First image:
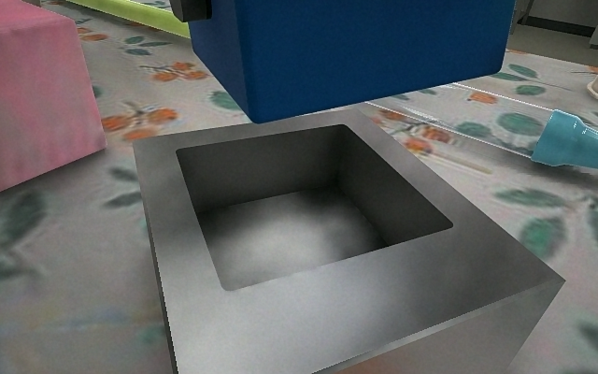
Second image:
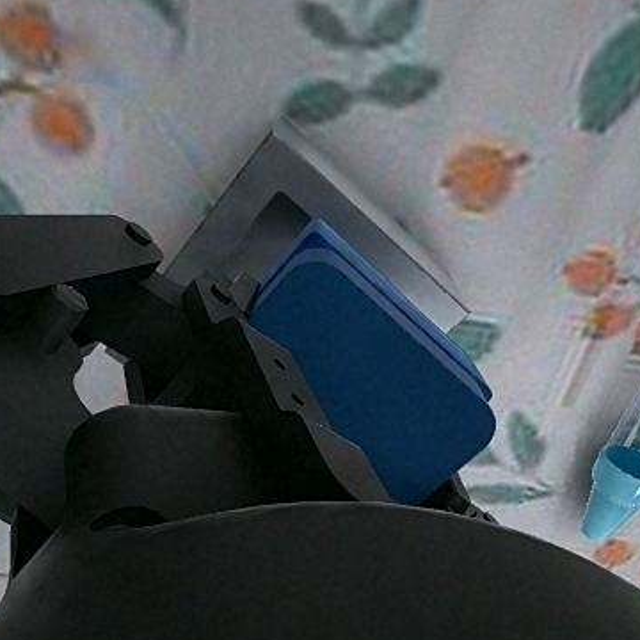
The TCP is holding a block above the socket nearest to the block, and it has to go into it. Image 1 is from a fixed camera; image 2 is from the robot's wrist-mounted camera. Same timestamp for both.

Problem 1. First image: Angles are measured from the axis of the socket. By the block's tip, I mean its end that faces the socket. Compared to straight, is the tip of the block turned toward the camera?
Yes
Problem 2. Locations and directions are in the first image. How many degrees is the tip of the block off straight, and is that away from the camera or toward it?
2°, toward the camera
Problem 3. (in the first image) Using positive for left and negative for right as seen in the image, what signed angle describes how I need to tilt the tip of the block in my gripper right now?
6°
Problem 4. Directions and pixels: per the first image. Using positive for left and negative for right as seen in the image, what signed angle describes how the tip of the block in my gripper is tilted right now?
-6°
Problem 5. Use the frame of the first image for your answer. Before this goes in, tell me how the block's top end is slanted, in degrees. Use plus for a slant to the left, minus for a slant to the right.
+6°
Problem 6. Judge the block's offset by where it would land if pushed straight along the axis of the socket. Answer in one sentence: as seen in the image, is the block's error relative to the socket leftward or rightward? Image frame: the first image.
Its error is rightward.
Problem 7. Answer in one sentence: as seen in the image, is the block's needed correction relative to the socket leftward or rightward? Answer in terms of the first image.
Its needed correction is leftward.
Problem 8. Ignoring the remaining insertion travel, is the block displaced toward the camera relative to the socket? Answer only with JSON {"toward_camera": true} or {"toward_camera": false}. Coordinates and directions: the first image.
{"toward_camera": false}
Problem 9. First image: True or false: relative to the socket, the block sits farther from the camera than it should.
True
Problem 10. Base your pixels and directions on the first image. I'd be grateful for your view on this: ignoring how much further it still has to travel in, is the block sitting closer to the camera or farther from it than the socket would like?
farther
